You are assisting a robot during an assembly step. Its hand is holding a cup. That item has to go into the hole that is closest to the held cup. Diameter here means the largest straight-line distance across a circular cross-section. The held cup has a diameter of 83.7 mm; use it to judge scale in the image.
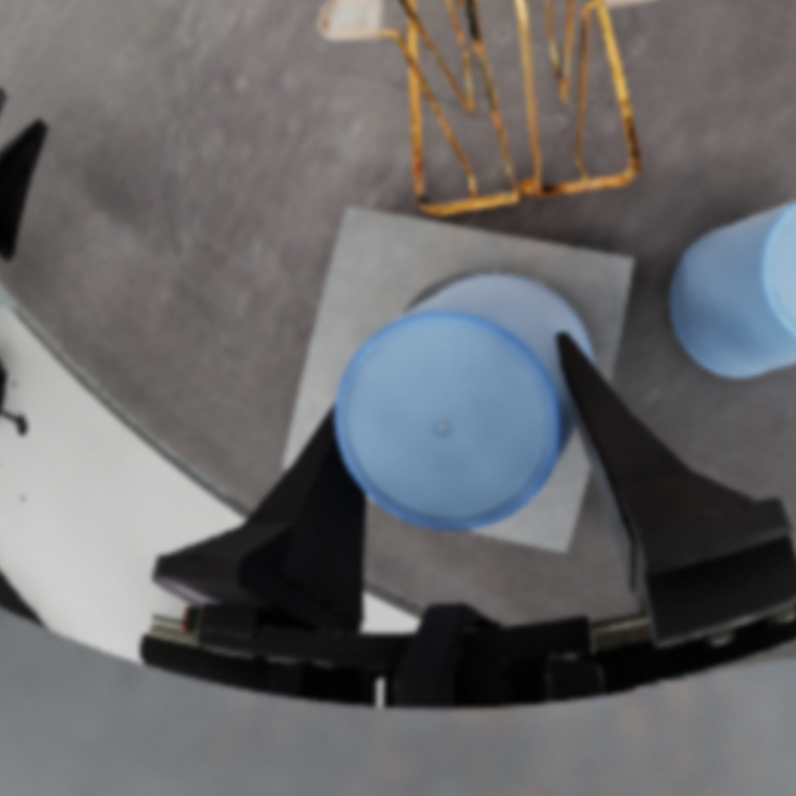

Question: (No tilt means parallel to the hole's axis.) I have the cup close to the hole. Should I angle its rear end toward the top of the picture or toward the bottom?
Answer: Top
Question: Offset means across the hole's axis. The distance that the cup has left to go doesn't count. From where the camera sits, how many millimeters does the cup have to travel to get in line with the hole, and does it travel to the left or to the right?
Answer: 8.2 mm, to the left
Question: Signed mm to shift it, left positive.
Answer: 8.2 mm
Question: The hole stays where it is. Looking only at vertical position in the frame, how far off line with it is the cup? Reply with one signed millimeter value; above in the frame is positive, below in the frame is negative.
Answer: -2.6 mm
